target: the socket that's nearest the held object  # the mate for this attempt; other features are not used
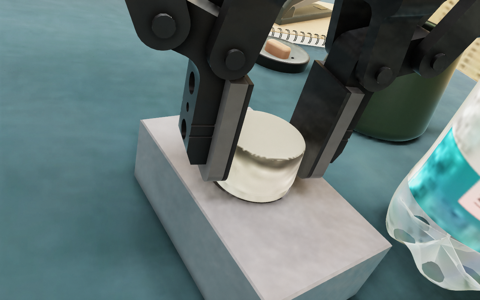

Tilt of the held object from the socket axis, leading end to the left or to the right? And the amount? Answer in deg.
0.5 deg right

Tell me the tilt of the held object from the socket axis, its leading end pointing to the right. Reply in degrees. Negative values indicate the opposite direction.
0.5

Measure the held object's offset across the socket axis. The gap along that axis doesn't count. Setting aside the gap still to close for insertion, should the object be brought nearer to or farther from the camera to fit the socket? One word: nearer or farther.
farther

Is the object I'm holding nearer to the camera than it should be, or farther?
It's nearer than it should be.
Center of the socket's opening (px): [249, 171]
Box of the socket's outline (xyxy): [205, 144, 291, 203]
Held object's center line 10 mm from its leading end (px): [257, 152]
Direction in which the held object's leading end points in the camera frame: [-0.24, 0.78, 0.57]
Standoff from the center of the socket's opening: 0.0006 m
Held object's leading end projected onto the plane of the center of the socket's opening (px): [250, 174]
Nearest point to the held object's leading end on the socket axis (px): [249, 170]
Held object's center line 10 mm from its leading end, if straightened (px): [258, 152]
